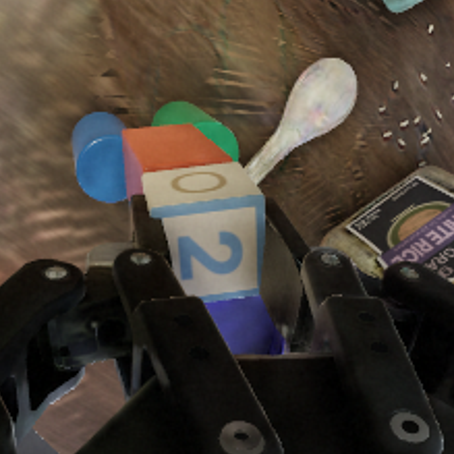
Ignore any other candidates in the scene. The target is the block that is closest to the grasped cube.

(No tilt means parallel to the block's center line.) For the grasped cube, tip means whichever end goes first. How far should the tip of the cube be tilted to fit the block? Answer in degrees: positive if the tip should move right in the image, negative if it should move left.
-4°
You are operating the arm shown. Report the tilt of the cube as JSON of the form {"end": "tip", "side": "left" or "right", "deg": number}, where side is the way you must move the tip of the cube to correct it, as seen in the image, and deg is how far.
{"end": "tip", "side": "left", "deg": 4}
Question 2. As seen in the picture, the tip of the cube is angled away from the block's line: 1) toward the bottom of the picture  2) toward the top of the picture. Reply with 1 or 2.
2
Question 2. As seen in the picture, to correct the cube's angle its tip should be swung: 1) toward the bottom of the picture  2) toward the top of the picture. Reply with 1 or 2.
1
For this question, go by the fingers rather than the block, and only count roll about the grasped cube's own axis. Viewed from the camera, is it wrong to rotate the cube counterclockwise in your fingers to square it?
Yes
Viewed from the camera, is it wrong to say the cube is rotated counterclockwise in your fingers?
No
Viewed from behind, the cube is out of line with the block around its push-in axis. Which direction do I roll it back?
Clockwise
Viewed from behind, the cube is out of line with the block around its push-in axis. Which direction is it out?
Counterclockwise
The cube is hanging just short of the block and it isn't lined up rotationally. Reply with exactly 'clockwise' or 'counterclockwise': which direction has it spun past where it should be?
counterclockwise
